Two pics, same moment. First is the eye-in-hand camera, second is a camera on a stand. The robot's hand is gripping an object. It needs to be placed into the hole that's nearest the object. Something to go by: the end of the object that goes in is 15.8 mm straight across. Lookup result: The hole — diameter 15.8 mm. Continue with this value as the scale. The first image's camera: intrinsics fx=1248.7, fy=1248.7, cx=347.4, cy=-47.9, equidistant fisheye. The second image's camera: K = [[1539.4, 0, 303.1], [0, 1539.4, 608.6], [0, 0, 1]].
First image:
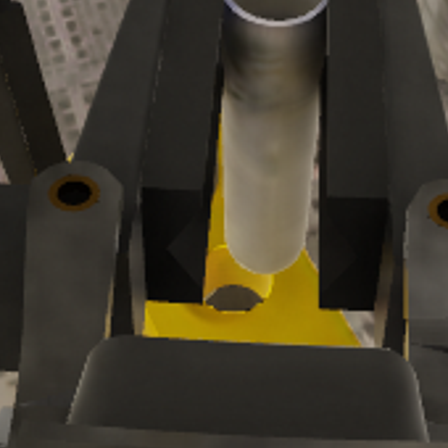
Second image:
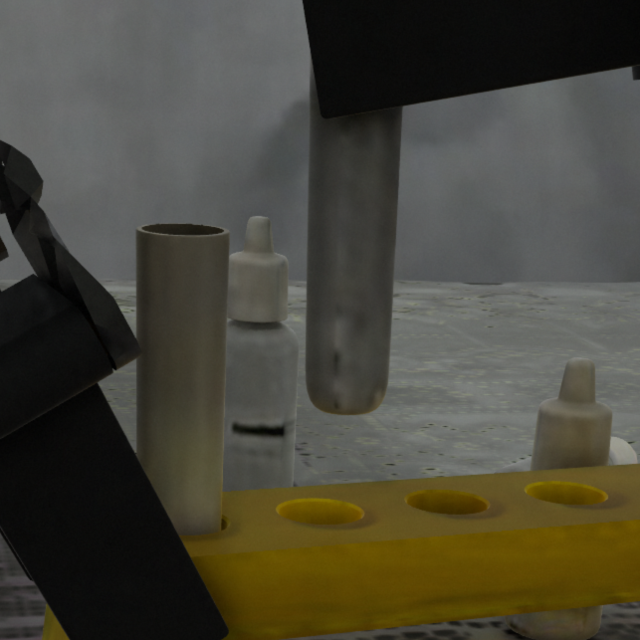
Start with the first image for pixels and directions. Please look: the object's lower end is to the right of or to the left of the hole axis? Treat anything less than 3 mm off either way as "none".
right
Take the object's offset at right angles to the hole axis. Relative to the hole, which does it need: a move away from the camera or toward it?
away
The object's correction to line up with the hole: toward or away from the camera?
Away
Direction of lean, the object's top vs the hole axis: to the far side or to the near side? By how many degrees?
1.4 degrees to the far side
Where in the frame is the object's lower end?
(264, 249)
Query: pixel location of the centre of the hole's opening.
(232, 278)
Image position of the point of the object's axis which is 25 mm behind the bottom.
(267, 177)
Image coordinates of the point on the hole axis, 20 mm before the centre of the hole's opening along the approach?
(232, 229)
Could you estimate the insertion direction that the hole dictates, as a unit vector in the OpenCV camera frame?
[-0.07, 0.69, 0.72]
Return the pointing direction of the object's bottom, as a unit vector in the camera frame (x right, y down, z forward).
[-0.08, 0.71, 0.70]
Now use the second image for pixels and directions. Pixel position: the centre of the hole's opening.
(320, 511)
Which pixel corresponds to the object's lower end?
(345, 409)
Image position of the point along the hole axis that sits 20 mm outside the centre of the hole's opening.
(325, 408)
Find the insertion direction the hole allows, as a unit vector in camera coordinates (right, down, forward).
[-0.05, 0.93, 0.35]
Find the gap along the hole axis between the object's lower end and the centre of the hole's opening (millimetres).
18.4
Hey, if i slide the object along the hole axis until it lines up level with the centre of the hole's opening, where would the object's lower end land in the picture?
(340, 502)
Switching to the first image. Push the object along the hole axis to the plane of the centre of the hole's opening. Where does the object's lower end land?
(263, 293)
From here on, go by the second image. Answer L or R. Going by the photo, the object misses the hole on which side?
R
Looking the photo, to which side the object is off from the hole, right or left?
Right
